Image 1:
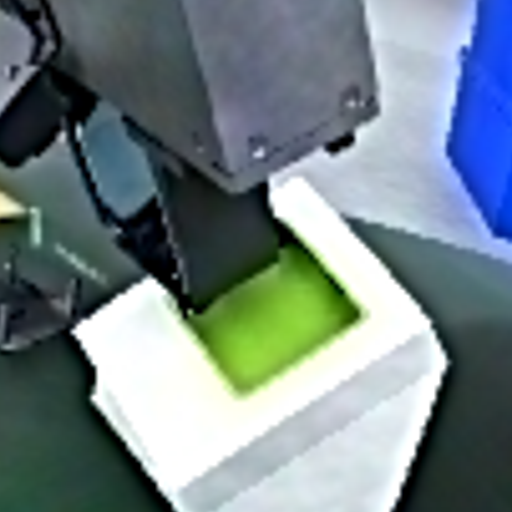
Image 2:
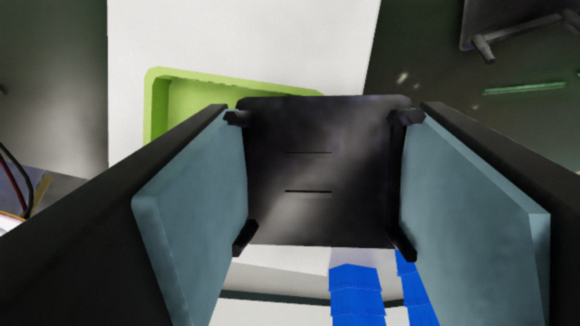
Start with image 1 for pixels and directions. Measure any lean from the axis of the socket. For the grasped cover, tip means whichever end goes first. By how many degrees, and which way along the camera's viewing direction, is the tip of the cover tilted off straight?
4.2° away from the camera
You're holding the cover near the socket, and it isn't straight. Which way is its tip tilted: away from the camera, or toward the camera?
away
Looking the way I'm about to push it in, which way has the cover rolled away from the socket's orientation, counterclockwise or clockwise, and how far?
Counterclockwise, 9.1°.
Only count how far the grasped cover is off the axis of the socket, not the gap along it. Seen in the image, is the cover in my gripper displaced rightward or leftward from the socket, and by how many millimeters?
Leftward, 4.5 mm
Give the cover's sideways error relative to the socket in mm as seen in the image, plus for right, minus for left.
-4.5 mm
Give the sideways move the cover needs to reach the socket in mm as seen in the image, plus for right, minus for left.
+4.5 mm
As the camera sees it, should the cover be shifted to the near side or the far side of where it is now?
the near side
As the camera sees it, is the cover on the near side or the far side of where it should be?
the far side
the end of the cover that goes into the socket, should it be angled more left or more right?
left
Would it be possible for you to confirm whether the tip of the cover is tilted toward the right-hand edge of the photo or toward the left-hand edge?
It is tilted toward the right-hand edge.
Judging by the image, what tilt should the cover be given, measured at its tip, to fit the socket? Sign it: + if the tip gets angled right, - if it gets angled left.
-4.0°
